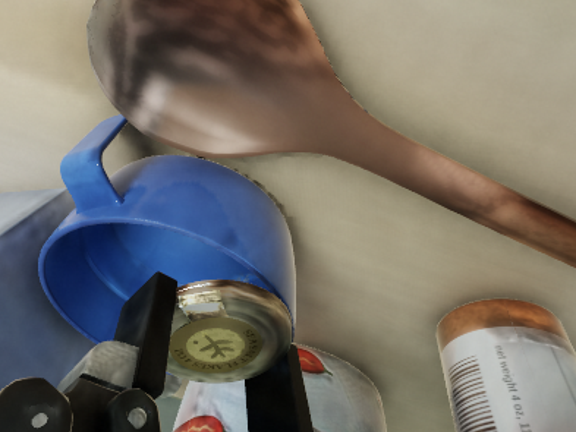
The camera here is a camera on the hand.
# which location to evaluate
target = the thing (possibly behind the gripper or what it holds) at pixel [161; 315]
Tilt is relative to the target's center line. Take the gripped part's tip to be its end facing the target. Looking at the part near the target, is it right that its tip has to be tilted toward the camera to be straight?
Yes

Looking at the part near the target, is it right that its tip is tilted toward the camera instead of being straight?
No

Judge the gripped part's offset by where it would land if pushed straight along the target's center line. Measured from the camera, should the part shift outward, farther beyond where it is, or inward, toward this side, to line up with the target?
Outward

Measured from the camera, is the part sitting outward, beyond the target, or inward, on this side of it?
Inward

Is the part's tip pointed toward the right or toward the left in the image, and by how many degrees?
Toward the left, 12.4°

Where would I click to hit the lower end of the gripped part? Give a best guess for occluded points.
(217, 328)

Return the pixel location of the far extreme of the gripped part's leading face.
(203, 368)

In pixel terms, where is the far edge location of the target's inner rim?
(149, 367)

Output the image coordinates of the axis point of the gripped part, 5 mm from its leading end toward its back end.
(218, 342)

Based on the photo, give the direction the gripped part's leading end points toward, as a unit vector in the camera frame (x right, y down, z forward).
[-0.03, -0.58, 0.81]

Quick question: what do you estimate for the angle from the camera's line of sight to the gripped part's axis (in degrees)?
54.9°

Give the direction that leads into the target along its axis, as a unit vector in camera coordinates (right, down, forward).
[0.21, -0.63, 0.75]

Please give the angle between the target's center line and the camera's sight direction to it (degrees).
60.8°

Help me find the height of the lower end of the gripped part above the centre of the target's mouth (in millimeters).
14.4 mm

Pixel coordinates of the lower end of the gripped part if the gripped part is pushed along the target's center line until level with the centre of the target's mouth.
(227, 293)

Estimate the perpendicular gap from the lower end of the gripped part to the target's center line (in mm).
35.9 mm
